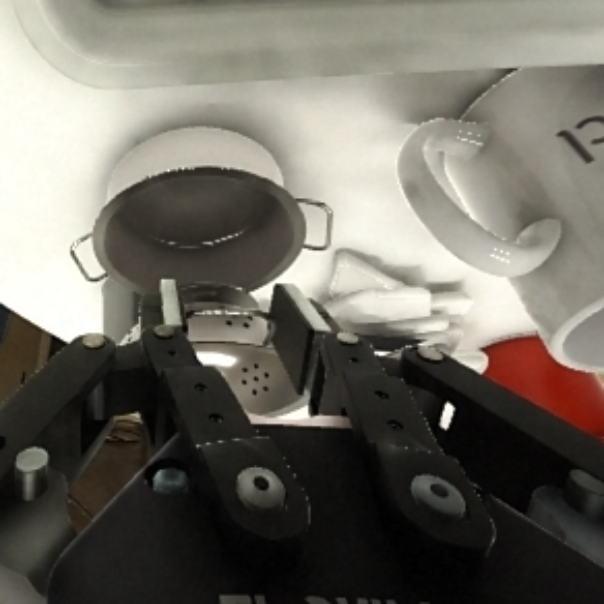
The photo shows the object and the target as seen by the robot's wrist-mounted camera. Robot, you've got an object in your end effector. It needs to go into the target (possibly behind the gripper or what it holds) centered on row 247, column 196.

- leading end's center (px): (201, 312)
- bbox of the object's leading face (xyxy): [145, 282, 259, 337]
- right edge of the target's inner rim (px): (294, 240)
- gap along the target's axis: 19.2 mm
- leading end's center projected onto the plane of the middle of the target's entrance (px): (199, 281)
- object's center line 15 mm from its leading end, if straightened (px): (203, 339)
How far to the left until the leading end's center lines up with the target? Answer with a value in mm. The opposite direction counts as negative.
+0.1
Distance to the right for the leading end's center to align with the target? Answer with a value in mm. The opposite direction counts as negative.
-0.1
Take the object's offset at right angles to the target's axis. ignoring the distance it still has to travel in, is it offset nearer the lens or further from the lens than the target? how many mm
further from the lens, 28.3 mm
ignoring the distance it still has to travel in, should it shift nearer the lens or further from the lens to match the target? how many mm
nearer the lens, 28.3 mm
